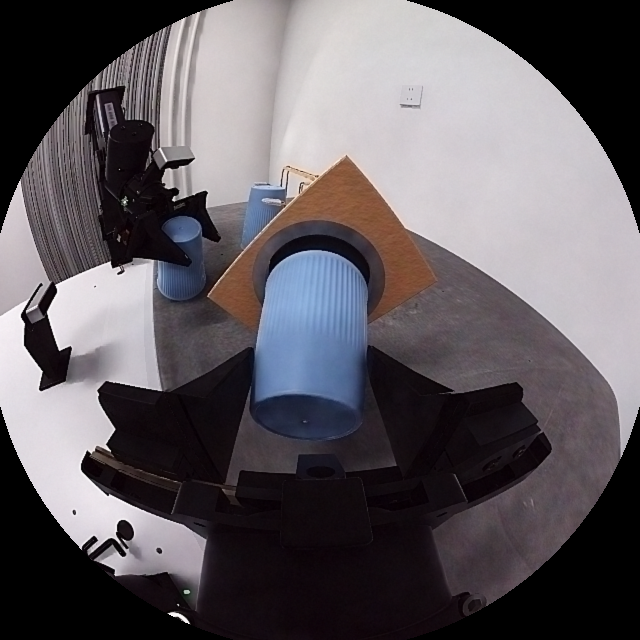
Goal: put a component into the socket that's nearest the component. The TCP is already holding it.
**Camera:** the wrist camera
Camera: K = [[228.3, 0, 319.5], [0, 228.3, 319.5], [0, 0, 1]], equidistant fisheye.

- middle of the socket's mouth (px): [318, 285]
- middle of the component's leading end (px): [316, 297]
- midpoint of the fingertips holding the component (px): [310, 356]
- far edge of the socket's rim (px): [314, 325]
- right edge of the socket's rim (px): [371, 290]
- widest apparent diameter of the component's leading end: 102 px
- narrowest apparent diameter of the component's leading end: 84 px
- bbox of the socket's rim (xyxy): [265, 234, 371, 325]
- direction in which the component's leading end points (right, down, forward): [0.04, -0.64, 0.76]
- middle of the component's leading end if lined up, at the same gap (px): [318, 287]
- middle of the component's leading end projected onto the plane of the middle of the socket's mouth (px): [316, 295]
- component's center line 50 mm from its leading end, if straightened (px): [312, 341]

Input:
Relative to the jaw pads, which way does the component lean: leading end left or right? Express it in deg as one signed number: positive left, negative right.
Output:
-5

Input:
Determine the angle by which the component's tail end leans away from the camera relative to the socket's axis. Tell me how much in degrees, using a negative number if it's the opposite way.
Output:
-1

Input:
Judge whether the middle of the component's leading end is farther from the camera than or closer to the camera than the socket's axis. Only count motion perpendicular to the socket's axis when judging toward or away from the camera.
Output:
farther
